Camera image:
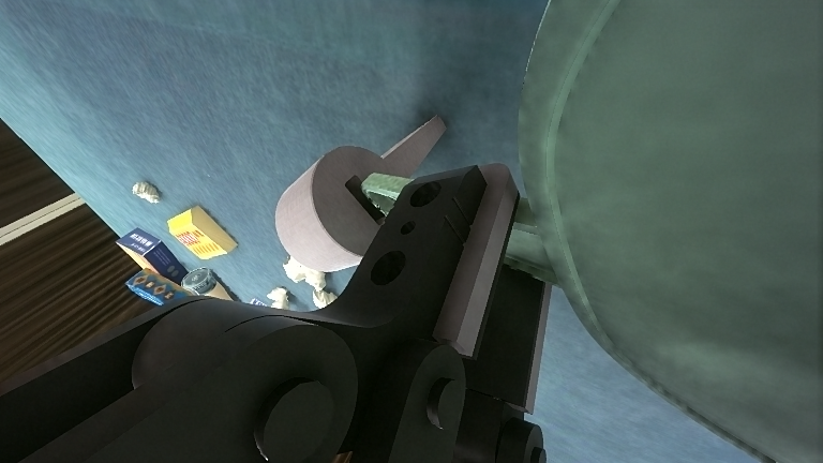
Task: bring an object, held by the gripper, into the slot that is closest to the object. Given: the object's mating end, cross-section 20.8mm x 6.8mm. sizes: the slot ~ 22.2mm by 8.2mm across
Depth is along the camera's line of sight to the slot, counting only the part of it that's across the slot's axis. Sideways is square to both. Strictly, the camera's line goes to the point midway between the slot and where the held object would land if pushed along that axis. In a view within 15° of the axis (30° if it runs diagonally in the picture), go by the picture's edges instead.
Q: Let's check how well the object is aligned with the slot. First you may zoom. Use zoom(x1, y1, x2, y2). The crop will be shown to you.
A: zoom(310, 140, 430, 260)
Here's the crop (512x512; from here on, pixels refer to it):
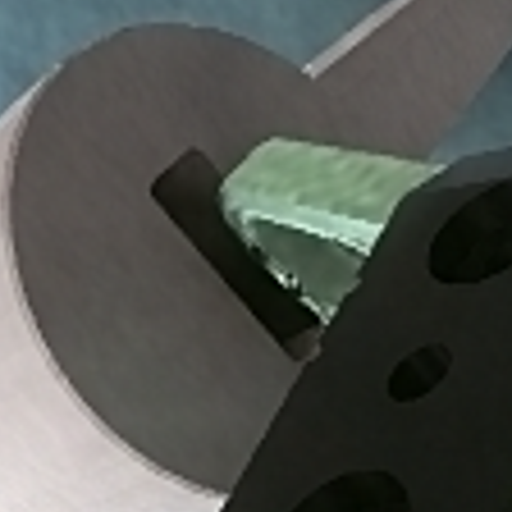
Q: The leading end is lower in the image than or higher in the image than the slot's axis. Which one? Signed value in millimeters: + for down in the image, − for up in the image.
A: -1.2
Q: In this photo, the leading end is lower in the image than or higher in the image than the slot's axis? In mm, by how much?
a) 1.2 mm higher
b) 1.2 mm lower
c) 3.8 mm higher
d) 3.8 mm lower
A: a
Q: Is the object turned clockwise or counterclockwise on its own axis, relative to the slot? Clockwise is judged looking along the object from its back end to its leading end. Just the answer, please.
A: Counterclockwise
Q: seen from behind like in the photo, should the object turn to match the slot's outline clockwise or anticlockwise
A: clockwise
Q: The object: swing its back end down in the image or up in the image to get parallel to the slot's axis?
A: Up
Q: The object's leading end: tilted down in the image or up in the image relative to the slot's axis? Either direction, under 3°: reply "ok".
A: Up
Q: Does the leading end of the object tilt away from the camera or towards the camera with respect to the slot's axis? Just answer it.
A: Away
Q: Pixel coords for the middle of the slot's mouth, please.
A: [247, 256]
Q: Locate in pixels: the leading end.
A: [269, 228]
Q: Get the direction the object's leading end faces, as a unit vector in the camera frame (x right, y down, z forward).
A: [-0.59, -0.24, 0.77]
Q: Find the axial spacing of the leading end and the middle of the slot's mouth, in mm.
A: 3.7
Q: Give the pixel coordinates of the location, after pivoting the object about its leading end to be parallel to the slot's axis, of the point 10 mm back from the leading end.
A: [333, 192]
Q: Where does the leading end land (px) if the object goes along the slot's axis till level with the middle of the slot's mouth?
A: [247, 241]
